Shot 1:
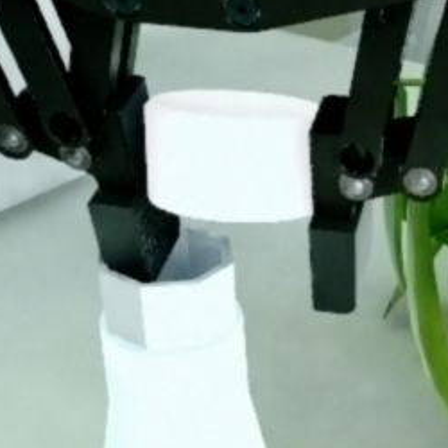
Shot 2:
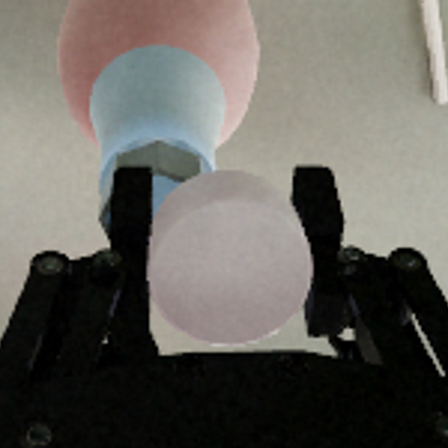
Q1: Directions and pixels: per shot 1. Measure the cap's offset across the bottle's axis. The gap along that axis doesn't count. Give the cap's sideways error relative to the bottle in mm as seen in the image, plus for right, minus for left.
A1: +13 mm
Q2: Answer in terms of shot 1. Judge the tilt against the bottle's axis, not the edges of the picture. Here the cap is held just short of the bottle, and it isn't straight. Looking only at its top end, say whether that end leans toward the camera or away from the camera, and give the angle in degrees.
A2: Away from the camera, 10°
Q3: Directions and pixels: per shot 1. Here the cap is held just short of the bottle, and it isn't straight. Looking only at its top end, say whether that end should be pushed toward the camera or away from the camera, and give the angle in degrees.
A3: Toward the camera, 10°
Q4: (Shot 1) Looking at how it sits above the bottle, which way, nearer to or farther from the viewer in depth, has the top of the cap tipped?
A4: Away from the viewer
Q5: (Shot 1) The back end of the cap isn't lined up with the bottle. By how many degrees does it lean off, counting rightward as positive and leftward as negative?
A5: +3°
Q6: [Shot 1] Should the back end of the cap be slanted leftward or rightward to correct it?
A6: It should be slanted leftward.
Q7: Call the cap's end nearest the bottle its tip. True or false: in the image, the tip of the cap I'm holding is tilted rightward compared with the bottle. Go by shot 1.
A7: False
